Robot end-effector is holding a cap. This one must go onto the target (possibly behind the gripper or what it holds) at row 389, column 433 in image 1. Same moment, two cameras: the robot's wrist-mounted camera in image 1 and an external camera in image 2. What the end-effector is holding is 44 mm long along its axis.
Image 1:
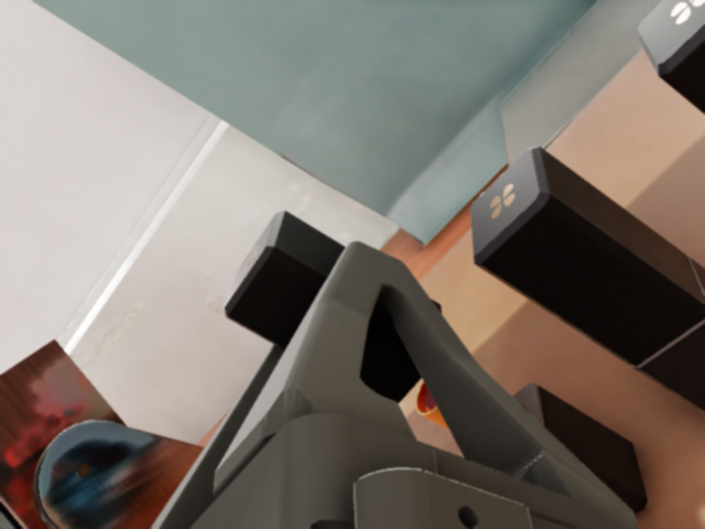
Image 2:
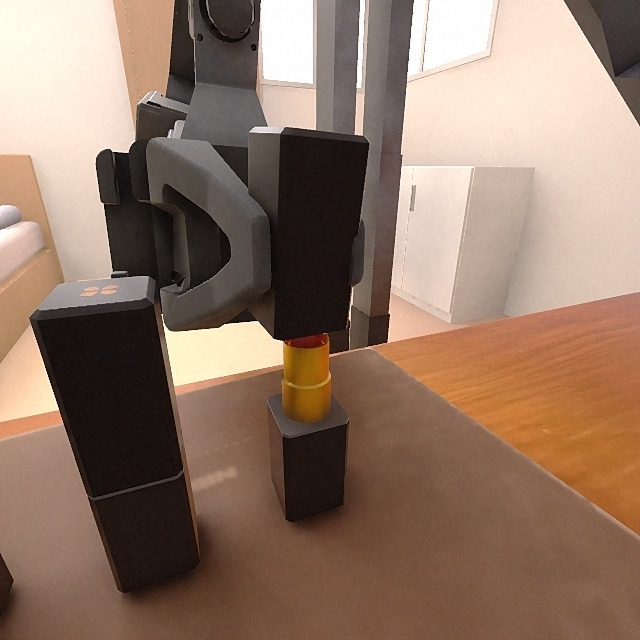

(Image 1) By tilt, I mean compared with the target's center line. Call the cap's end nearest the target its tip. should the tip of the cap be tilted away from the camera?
yes

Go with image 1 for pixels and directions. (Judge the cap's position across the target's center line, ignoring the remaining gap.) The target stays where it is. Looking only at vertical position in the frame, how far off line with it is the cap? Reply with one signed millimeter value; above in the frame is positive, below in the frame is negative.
+4.5 mm

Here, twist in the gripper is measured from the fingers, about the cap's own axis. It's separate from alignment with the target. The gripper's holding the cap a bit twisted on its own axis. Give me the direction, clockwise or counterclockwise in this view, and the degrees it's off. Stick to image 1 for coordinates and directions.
Counterclockwise, 8°

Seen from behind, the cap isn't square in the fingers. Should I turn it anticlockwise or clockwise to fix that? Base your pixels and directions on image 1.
clockwise
